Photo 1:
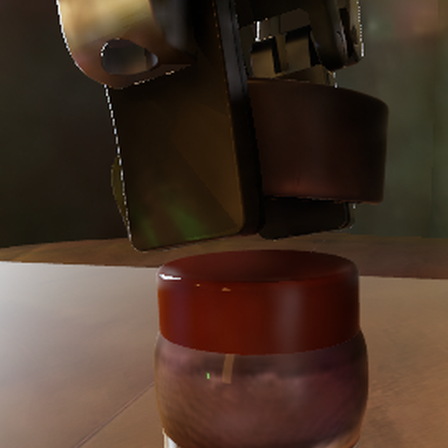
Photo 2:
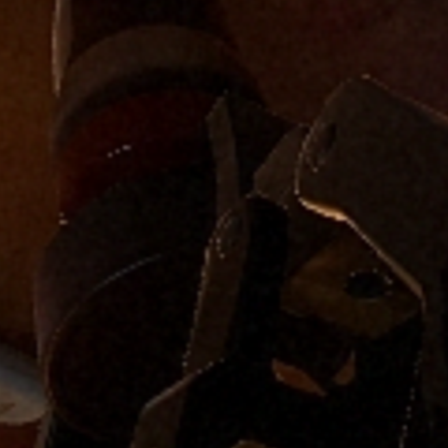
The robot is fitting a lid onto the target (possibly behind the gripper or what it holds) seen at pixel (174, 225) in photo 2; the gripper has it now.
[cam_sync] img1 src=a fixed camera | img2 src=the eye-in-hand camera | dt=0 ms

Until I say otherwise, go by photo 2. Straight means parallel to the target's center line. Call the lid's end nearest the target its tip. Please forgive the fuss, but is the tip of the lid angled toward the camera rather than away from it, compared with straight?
No
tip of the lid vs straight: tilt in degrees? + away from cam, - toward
+4°
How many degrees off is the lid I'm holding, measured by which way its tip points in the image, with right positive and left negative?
-5°
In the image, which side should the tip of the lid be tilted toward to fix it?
Right
